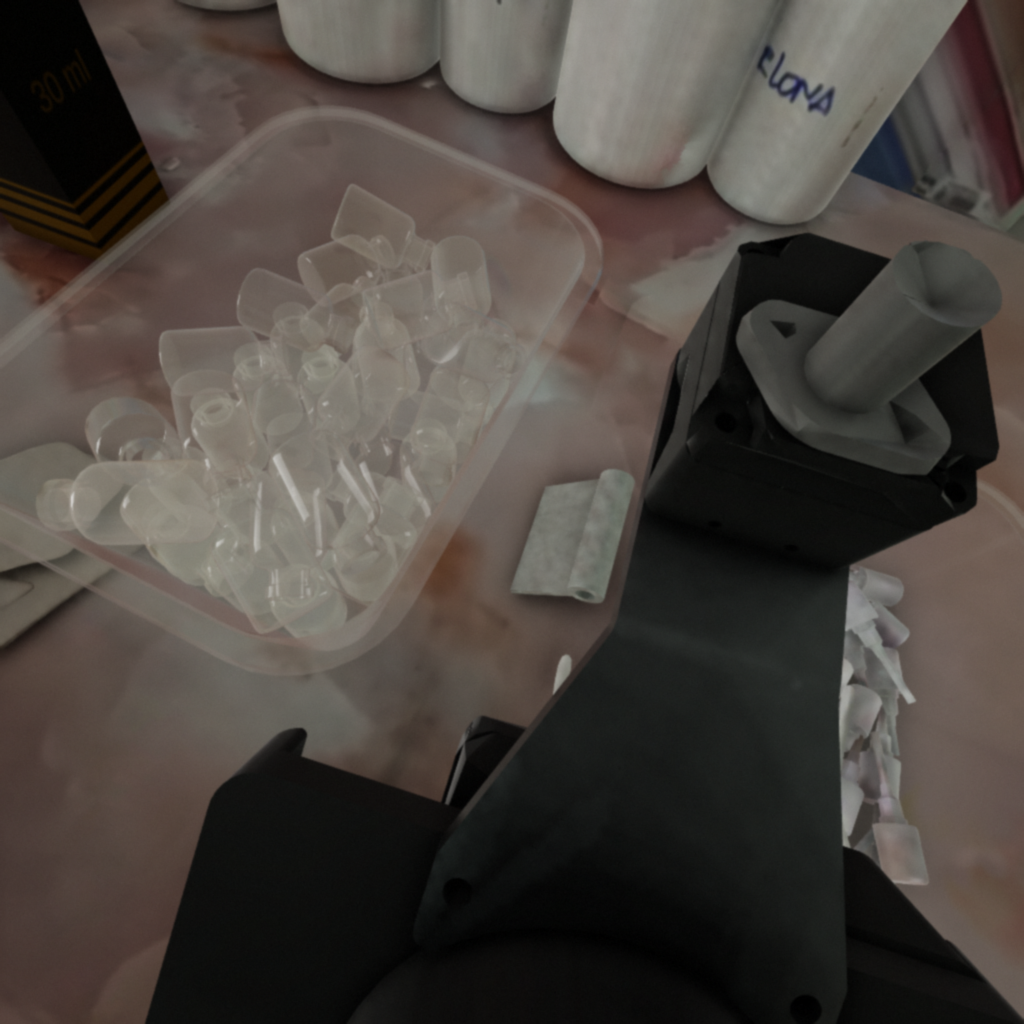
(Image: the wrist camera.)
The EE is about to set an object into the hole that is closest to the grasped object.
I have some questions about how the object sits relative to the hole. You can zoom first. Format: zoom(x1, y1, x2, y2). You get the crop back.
zoom(540, 580, 670, 710)
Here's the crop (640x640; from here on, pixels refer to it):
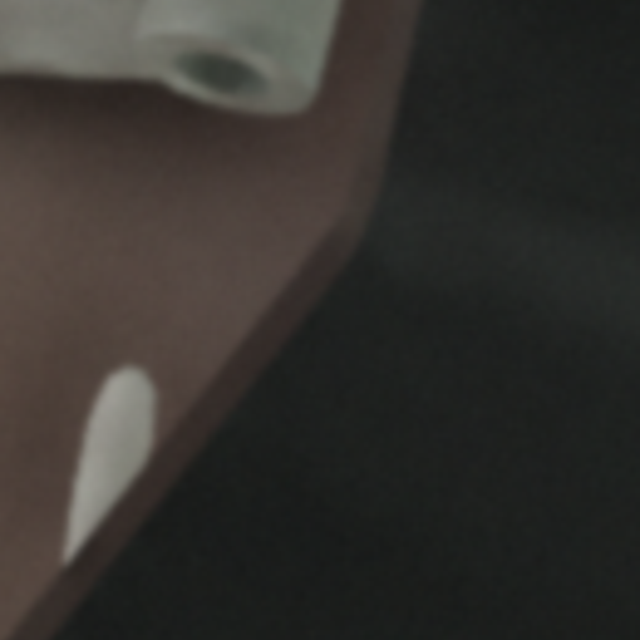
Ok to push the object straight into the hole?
Yes. It's lined up and straight, so push it straight in.
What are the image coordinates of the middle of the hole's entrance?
(222, 74)
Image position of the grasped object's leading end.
(135, 370)
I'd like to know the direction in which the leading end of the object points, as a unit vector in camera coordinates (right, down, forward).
[0.28, -0.86, 0.42]
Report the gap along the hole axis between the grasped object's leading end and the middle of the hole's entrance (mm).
21.4 mm
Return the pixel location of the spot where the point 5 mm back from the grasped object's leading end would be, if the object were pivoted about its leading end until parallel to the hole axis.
(114, 444)
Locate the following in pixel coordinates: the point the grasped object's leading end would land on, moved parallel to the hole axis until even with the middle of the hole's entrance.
(218, 72)
